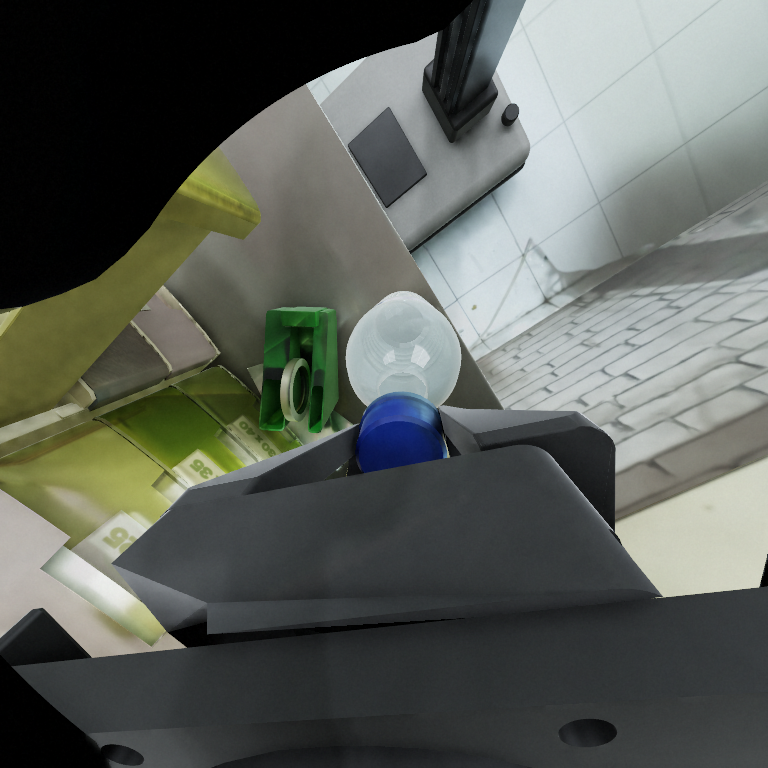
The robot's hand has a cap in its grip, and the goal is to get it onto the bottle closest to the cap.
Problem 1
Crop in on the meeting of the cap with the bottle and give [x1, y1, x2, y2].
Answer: [330, 330, 470, 470]
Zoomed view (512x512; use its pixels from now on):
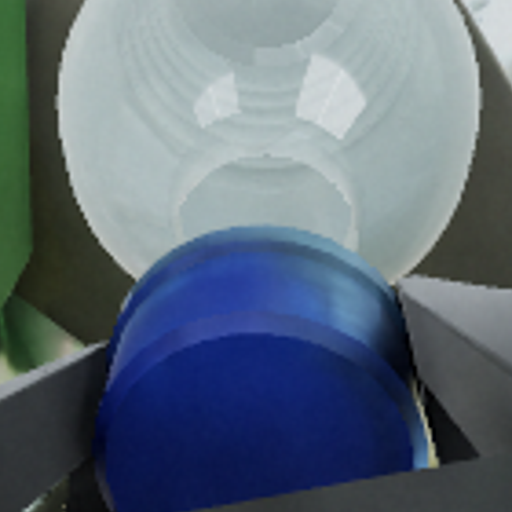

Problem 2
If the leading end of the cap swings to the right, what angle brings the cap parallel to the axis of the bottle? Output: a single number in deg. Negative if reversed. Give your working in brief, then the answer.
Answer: Leading end at [262, 365]
20 mm back along its center line: [258, 469]
If it were straight, that would be at [261, 463]
The difference has a component of 2.9 px to the left
At about 10.21 px/mm, that's 2.9 / 10.21 = 0.3 mm
Its back end leans asin(0.3 / 20) = 1° that way, so its leading end points to the right
So: -1

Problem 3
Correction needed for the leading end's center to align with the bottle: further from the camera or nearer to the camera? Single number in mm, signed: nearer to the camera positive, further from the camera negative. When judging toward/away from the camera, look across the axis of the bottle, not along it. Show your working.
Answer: Leading end at [262, 365], bottle at [265, 243]
Gap along the axis ≈ 30.1 mm
Pushed straight on, it lands at [263, 263]
Its miss has a component of 20.3 px further from the camera
Scale that way ≈ 6.5 px/mm
Offset = 20.3 / 6.5 = 3.1 mm
So: 3.1

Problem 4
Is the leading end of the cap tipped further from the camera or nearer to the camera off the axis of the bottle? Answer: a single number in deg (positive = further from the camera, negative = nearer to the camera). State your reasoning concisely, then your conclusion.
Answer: Leading end at [262, 365]
20 mm back along its center line: [258, 469]
If it were straight, that would be at [261, 463]
The difference has a component of 6.1 px further from the camera
At about 8.73 px/mm, that's 6.1 / 8.73 = 0.7 mm
Its back end leans asin(0.7 / 20) = 2° that way, so its leading end points nearer to the camera
So: -2

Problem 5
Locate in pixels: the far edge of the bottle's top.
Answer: [264, 326]

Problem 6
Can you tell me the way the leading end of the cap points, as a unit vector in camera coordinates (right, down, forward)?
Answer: [0.08, -0.37, 0.93]
